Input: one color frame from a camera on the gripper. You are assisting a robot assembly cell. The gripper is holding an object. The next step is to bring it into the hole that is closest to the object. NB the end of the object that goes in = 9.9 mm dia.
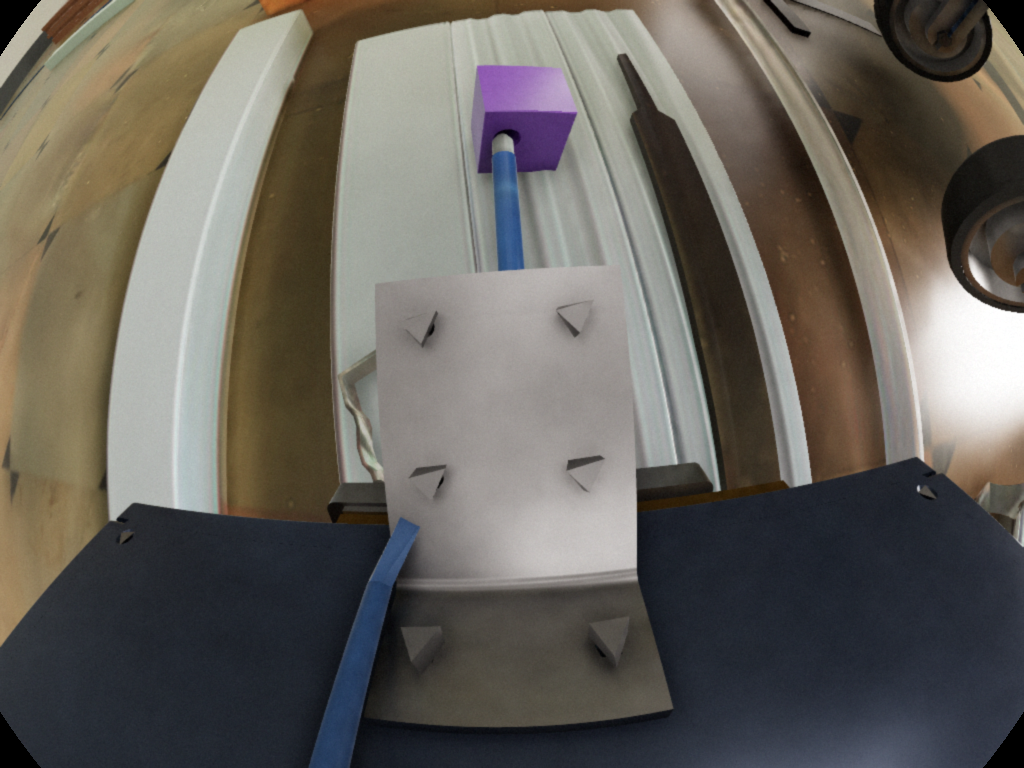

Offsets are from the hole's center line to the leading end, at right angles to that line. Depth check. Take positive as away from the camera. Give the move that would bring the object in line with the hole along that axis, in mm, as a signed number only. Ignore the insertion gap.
+4.5

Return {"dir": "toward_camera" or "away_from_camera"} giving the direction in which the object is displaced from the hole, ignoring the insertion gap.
{"dir": "toward_camera"}

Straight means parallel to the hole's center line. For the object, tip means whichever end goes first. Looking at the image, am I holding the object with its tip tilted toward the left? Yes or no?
No

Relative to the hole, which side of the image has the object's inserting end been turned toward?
Right

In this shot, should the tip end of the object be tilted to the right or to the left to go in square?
It should be tilted to the left.

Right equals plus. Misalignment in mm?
-1.8 mm

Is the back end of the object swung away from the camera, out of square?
Yes
